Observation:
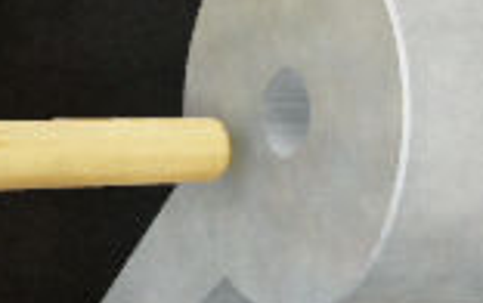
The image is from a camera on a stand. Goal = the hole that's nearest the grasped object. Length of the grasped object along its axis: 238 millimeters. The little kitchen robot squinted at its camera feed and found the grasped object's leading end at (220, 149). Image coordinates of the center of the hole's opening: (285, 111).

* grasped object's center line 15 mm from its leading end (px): (99, 152)
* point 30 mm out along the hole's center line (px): (58, 110)
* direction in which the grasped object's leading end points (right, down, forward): [0.87, 0.03, 0.49]
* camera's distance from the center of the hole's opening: 27.5 cm
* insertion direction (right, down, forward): [0.82, 0.05, 0.56]
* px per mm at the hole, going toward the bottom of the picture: 8.5
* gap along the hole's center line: 10.4 mm
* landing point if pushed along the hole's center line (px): (296, 149)
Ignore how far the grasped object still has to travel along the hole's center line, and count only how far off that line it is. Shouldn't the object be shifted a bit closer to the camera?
No
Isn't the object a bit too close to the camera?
Yes
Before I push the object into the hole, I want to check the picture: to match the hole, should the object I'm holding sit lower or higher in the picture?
higher
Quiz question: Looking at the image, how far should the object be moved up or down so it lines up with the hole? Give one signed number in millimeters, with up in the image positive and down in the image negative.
+4.4 mm
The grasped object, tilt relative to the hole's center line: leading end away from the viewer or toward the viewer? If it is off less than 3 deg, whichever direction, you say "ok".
toward
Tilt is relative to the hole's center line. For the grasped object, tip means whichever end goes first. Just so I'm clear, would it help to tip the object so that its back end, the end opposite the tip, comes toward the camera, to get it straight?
Yes
